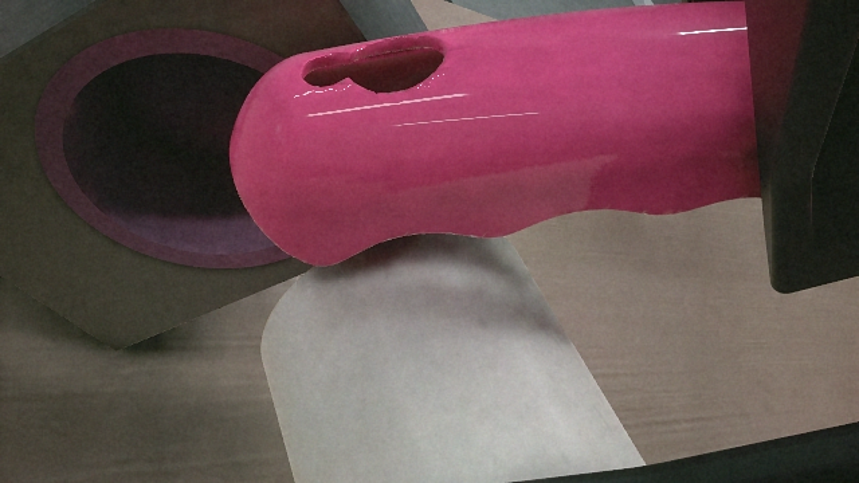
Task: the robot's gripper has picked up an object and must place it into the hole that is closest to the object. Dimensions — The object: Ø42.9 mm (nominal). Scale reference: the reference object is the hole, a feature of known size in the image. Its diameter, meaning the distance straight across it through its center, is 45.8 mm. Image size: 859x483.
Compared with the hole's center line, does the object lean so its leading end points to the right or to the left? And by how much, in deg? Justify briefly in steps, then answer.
Leading end at [395, 314]
20 mm back along its center line: [441, 421]
If it were straight, that would be at [399, 428]
The difference has a component of 40.5 px to the right
At about 7.01 px/mm, that's 40.5 / 7.01 = 5.8 mm
Its back end leans asin(5.8 / 20) = 17° that way, so its leading end points to the left
So: Left, 17°

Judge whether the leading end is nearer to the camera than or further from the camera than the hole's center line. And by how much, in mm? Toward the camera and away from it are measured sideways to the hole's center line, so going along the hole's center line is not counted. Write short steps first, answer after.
Leading end at [395, 314], hole at [204, 166]
Gap along the axis ≈ 28.4 mm
Pushed straight in, it lands at [390, 190]
Its miss has a component of 7.1 px further from the camera
Scale that way ≈ 4.13 px/mm
Offset = 7.1 / 4.13 = 1.7 mm
So: Further, 1.7 mm

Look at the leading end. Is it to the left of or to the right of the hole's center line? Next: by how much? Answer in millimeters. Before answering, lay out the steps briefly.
Leading end at [395, 314], hole at [204, 166]
Gap along the axis ≈ 28.4 mm
Pushed straight in, it lands at [390, 190]
Its miss has a component of 187.1 px to the right
Scale that way ≈ 5.69 px/mm
Offset = 187.1 / 5.69 = 32.9 mm
So: Right, 32.9 mm
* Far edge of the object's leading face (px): [379, 391]
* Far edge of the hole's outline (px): [208, 253]
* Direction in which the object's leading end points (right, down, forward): [-0.35, -0.69, 0.63]
